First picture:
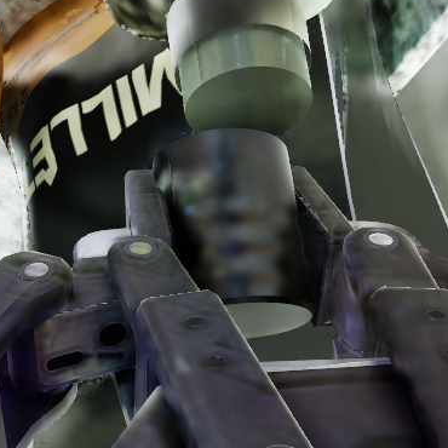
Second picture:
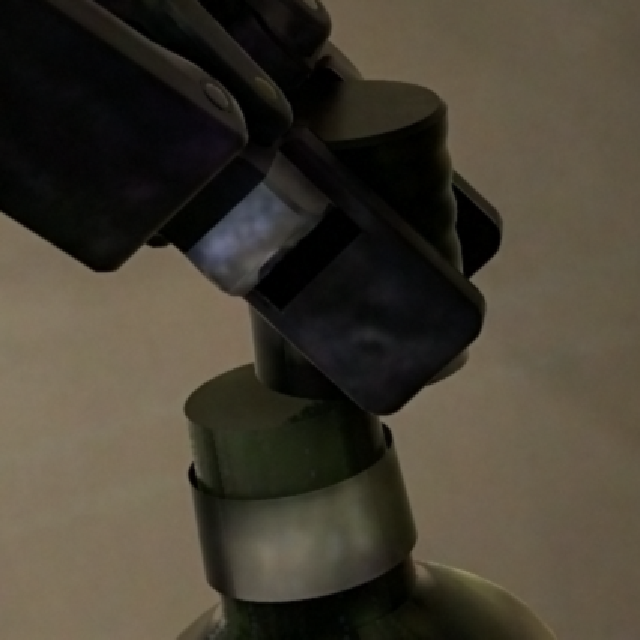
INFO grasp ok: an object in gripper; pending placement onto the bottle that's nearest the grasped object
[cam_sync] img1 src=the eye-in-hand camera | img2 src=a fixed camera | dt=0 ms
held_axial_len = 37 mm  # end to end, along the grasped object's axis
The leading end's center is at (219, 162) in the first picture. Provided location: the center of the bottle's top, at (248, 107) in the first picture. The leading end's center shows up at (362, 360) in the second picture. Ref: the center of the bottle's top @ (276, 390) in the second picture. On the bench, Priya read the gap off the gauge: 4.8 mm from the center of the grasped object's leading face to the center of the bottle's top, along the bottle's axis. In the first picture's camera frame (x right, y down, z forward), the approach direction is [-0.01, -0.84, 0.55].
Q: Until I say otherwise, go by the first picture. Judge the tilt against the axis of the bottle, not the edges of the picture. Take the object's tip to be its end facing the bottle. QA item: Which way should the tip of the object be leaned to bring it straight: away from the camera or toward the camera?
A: The tip should be leaned 5° away from the camera.

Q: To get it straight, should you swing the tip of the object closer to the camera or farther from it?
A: farther

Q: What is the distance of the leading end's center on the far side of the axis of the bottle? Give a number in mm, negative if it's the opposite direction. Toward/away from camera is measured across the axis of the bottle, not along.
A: +13

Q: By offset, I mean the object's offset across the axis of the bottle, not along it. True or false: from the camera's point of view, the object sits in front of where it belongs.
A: False

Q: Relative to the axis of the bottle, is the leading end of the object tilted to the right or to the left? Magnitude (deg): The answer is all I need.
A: 0°
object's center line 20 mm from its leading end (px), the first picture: (229, 243)
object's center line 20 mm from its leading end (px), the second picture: (349, 227)
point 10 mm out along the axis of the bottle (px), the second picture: (262, 327)
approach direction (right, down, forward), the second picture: [0.20, 0.92, 0.33]
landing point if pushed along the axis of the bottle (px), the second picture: (369, 390)
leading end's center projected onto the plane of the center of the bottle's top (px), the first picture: (217, 144)

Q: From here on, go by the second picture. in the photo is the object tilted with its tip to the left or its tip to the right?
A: left

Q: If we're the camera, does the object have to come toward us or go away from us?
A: away from us

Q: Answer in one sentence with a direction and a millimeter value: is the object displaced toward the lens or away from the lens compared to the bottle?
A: It is displaced 7 mm toward the lens.
